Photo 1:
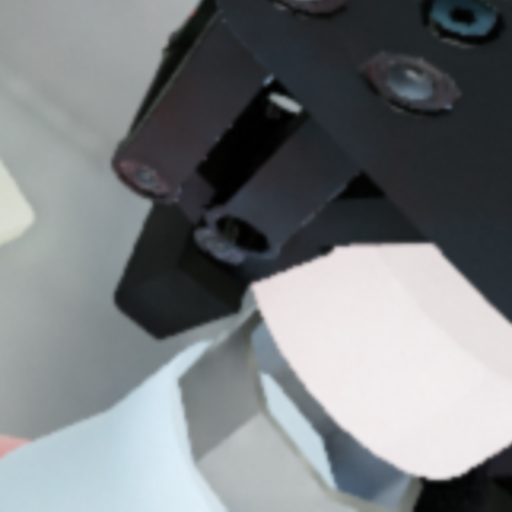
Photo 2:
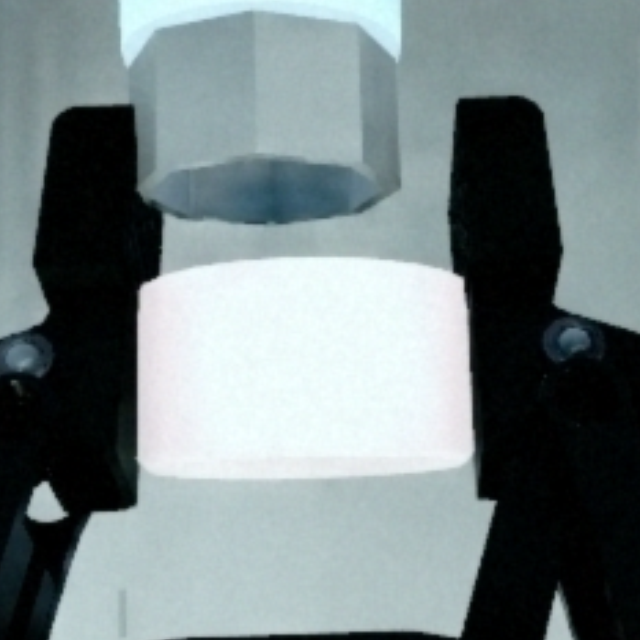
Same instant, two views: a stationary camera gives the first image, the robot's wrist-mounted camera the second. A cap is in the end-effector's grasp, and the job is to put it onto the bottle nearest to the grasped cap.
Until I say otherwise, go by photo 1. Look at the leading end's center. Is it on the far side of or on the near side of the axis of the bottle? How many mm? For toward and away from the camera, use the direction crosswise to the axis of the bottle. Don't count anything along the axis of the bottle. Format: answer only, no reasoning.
0.1 mm to the far side

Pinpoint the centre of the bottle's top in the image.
x=331, y=400

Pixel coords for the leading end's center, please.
x=359, y=326

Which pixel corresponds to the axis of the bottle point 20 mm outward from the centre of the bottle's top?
x=452, y=309

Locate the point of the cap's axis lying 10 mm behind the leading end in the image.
x=419, y=280

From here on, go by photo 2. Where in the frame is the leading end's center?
x=303, y=293

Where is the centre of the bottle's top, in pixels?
x=265, y=192

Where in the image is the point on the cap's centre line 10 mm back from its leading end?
x=305, y=401

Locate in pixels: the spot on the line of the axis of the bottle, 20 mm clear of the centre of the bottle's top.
x=270, y=410

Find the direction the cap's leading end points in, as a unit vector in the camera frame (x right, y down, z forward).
[-0.03, -0.98, 0.21]

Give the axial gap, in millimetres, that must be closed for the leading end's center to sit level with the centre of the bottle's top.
9.1 mm

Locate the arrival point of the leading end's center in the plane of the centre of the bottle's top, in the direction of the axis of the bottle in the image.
x=301, y=197

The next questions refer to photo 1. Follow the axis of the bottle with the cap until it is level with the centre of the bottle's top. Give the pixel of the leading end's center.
x=308, y=366
